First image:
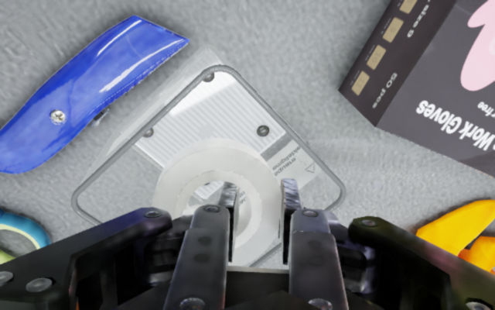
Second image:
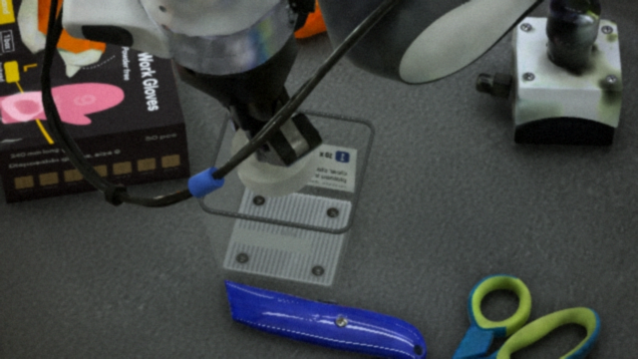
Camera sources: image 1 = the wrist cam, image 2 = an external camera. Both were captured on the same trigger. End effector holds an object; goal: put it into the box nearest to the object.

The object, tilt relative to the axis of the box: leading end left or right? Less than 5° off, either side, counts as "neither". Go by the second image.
right
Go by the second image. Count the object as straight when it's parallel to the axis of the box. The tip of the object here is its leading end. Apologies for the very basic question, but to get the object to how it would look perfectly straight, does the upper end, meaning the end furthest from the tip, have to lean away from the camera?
Yes
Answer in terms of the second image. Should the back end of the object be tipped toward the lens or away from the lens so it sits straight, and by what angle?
Away from the lens, 11°
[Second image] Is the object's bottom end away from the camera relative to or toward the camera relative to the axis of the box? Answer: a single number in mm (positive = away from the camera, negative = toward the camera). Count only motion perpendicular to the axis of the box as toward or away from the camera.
-5.0
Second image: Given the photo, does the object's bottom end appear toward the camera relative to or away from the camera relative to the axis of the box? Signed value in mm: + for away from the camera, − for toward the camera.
-5.0
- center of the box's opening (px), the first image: (215,200)
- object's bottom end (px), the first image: (217,196)
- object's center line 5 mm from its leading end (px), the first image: (217,200)
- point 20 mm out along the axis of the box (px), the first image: (219,227)
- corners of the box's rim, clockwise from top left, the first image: (67,205), (220,63), (348,196), (212,298)
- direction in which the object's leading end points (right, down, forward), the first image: [-0.11, -0.25, 0.96]
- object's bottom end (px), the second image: (278,160)
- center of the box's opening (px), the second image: (288,163)
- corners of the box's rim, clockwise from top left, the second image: (233,99), (373,122), (346,231), (200,206)
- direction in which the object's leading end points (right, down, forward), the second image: [0.18, 0.48, 0.86]
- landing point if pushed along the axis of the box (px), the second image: (278,169)
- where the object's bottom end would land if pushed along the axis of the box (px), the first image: (215,185)
